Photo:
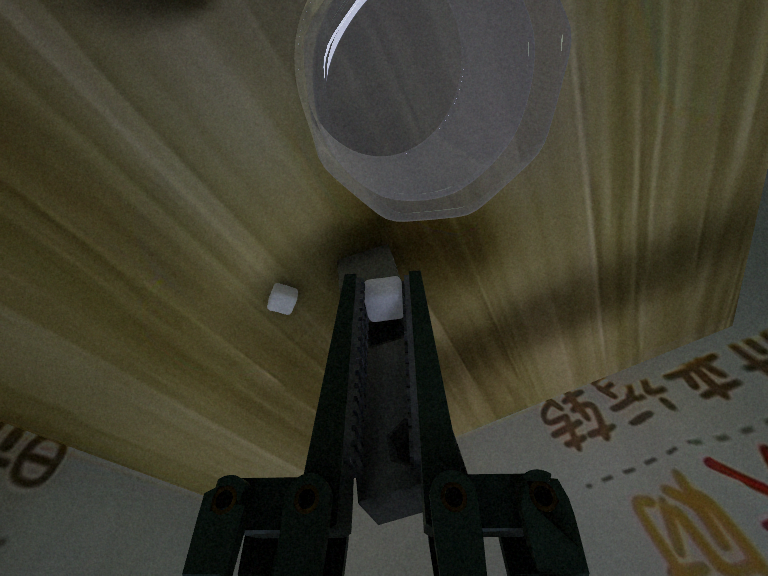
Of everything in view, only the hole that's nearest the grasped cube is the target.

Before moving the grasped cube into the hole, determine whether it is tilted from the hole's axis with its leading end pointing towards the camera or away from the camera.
away
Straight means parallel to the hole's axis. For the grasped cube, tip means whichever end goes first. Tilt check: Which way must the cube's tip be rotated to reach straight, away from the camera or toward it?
The tip must be rotated 8° toward the camera.
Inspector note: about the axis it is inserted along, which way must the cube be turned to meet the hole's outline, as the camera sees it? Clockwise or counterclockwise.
counterclockwise
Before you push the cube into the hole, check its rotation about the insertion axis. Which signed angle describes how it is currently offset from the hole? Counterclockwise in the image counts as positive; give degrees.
-5°
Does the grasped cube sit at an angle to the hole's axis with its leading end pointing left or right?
left
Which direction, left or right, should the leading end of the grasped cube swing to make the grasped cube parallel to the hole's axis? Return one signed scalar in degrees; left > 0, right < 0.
-6
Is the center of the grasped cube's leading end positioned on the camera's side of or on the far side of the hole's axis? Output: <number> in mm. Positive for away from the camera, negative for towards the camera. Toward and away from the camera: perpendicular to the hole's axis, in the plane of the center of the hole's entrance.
-3
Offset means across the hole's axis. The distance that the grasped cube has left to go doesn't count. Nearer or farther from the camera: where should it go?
farther
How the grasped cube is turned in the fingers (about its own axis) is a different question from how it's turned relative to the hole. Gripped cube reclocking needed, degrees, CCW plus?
-6°
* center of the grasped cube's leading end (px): (386, 311)
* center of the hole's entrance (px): (383, 329)
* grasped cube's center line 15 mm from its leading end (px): (382, 288)
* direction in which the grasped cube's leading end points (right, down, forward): [0.12, 0.69, 0.71]
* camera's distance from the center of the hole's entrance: 15.5 cm
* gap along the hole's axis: 13 mm
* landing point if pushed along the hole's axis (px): (393, 330)
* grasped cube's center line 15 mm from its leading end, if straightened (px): (377, 286)
